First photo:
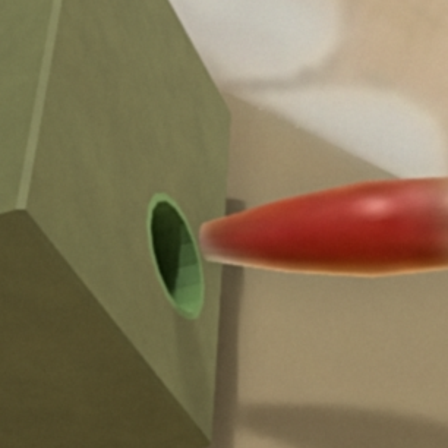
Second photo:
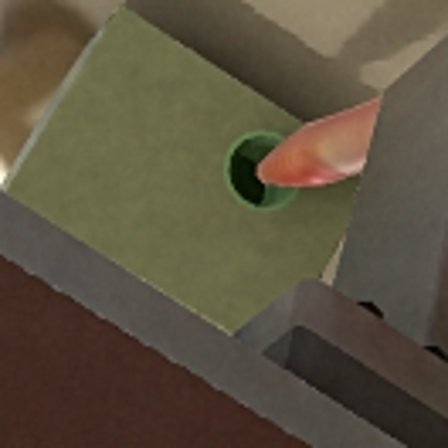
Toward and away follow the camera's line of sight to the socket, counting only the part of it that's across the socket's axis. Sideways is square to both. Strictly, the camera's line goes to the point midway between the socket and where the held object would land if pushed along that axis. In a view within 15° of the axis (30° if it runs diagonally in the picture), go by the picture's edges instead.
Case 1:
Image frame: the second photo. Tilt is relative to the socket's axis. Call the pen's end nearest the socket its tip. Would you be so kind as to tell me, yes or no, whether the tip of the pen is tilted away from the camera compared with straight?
No
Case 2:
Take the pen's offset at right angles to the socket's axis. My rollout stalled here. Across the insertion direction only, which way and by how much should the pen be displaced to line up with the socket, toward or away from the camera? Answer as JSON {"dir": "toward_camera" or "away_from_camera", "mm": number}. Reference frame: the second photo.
{"dir": "away_from_camera", "mm": 1}
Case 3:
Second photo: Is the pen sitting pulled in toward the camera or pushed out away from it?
Pulled in toward the camera, 1 mm.
